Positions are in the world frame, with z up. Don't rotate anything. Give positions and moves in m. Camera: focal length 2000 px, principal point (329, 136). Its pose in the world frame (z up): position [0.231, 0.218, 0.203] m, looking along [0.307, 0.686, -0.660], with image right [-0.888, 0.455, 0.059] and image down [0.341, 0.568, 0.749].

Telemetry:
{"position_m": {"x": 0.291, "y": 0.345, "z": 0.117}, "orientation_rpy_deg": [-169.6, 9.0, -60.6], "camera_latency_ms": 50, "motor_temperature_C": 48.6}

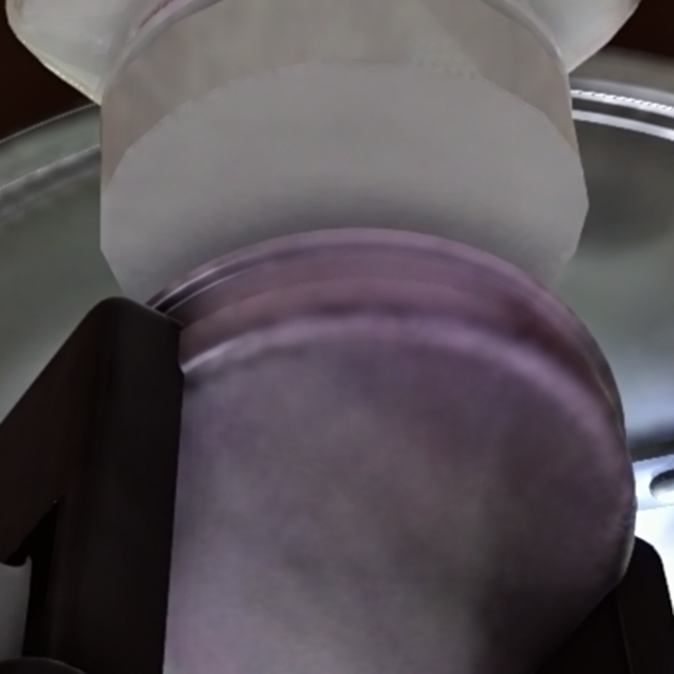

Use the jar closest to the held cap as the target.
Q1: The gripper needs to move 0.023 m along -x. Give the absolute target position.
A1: {"x": 0.268, "y": 0.345, "z": 0.117}
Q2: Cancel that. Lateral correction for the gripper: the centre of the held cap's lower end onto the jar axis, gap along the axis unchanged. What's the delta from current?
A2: {"x": -0.007, "y": -0.012, "z": 0.000}
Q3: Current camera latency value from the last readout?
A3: 50 ms
